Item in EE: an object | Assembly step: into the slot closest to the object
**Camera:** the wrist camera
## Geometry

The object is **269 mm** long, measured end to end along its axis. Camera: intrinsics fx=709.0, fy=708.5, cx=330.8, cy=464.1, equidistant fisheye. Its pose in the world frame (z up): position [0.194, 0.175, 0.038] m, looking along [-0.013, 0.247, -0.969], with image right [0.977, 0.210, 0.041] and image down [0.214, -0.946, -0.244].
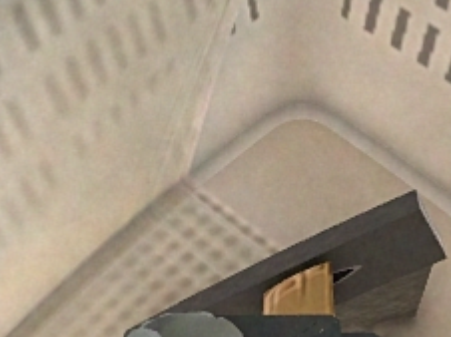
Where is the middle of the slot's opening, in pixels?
[319, 284]
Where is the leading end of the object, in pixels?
[297, 277]
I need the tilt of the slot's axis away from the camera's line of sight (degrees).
38
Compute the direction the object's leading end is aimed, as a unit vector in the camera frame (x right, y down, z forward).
[-0.03, -0.77, 0.64]
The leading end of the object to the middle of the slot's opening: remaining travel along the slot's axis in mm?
2.9 mm
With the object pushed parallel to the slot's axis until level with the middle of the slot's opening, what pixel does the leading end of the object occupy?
[297, 273]
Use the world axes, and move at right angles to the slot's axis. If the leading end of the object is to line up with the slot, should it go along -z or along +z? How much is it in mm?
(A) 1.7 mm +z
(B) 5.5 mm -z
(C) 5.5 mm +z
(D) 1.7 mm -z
B
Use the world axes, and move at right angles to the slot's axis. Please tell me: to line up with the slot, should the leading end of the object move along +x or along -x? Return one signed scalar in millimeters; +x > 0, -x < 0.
9.7
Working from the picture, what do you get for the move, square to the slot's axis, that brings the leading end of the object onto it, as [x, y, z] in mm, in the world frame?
[9.7, -0.3, -5.5]
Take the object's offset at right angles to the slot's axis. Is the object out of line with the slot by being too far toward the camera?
Yes
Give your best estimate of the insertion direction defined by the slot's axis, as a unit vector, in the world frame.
[-0.20, 0.90, -0.39]
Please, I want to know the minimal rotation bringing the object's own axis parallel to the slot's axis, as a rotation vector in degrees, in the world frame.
[2, 0, 0]
